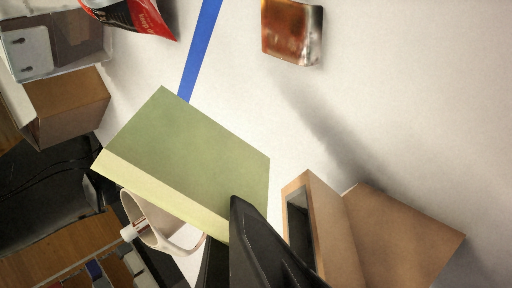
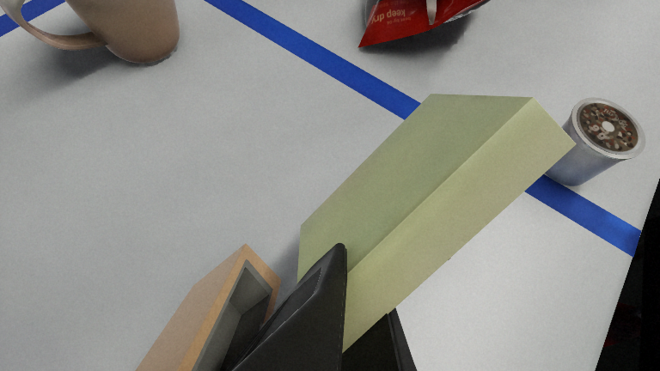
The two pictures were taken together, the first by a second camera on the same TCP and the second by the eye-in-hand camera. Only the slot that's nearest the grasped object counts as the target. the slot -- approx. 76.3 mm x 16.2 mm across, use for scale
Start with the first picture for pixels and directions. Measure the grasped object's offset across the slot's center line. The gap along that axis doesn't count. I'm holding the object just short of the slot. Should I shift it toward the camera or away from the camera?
I should shift it toward the camera.
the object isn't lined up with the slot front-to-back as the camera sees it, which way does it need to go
forward, toward the camera
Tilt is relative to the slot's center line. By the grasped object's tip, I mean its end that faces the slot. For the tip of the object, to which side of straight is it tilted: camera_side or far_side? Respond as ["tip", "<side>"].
["tip", "camera_side"]
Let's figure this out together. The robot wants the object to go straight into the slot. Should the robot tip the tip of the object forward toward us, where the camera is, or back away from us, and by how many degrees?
Back away from us, 5 degrees.
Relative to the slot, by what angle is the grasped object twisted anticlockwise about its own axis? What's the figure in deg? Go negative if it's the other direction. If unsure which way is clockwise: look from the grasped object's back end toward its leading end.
1
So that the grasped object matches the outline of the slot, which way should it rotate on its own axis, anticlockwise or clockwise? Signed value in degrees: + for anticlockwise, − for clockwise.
-1
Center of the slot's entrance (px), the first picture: [300, 239]
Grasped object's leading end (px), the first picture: [259, 199]
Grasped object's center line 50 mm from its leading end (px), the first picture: [184, 146]
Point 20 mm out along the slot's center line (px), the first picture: [275, 221]
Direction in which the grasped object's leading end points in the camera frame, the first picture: [0.77, 0.58, 0.26]
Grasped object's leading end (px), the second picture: [312, 276]
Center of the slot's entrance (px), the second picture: [236, 334]
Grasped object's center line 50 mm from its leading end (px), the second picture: [419, 177]
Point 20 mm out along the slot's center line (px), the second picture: [278, 302]
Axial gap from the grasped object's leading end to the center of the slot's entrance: 33.3 mm
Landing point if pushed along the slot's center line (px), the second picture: [243, 328]
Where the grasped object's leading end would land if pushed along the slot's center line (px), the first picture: [301, 230]
